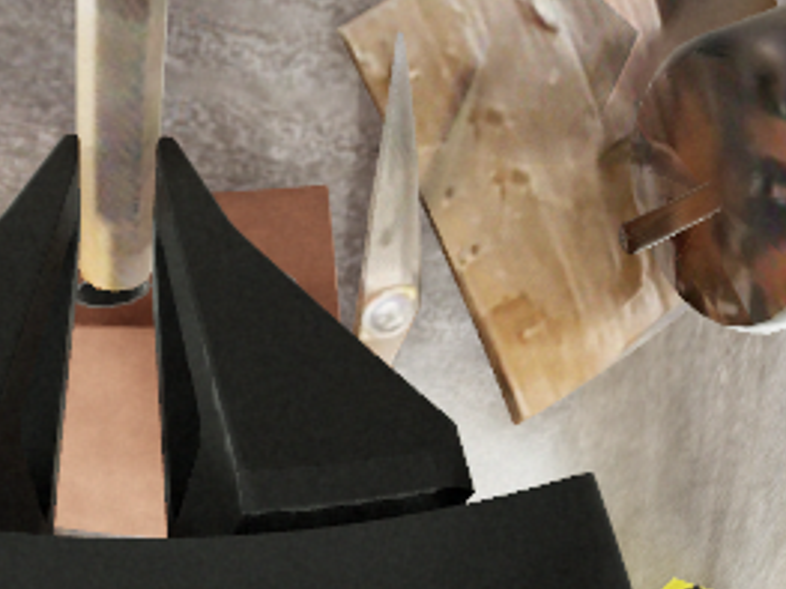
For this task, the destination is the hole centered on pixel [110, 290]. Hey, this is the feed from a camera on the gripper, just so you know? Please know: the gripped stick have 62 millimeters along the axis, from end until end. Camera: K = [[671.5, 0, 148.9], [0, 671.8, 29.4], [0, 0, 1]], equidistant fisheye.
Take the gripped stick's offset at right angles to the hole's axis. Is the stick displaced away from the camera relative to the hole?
No

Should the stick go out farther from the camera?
Yes

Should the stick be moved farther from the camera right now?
Yes

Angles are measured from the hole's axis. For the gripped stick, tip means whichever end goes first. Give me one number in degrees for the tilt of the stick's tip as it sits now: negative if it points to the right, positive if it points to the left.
+6.5°

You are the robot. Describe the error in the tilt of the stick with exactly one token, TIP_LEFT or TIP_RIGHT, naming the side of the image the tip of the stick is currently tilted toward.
TIP_LEFT

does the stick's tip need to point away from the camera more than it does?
no

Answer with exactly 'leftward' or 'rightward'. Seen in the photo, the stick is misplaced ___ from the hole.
rightward

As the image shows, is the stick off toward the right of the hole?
Yes

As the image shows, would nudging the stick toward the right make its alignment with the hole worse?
Yes
